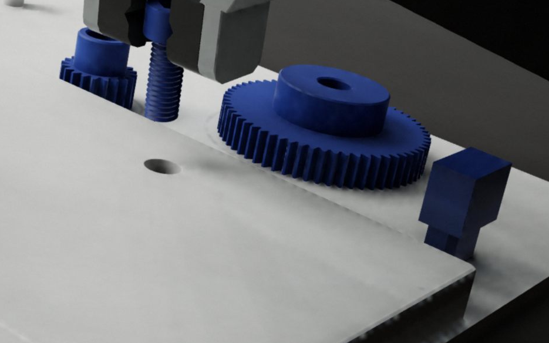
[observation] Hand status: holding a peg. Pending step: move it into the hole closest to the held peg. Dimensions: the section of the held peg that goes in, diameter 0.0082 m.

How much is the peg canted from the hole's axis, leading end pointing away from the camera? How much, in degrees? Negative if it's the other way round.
5
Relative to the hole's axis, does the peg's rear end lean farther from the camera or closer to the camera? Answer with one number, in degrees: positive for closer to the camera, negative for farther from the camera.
5
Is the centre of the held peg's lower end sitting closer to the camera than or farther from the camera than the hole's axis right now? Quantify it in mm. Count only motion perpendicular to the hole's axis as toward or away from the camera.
4.8 mm farther
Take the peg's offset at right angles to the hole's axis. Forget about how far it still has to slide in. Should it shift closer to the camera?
Yes
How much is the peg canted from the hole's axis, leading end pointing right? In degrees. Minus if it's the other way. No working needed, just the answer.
3
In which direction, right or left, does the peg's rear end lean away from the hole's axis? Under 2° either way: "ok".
left
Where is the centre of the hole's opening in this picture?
(163, 166)
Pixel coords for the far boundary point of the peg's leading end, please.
(162, 108)
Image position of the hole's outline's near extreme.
(162, 173)
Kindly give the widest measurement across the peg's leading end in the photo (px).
35
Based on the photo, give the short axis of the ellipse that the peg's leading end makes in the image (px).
14
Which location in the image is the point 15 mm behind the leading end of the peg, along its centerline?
(167, 57)
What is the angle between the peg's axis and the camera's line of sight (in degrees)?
66
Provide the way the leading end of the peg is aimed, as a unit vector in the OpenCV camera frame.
[-0.15, 0.89, 0.43]
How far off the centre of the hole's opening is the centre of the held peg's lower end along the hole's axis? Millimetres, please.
11.0 mm
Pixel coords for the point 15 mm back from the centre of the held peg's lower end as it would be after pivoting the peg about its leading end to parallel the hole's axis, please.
(171, 56)
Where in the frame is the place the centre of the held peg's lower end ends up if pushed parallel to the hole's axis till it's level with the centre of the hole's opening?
(153, 157)
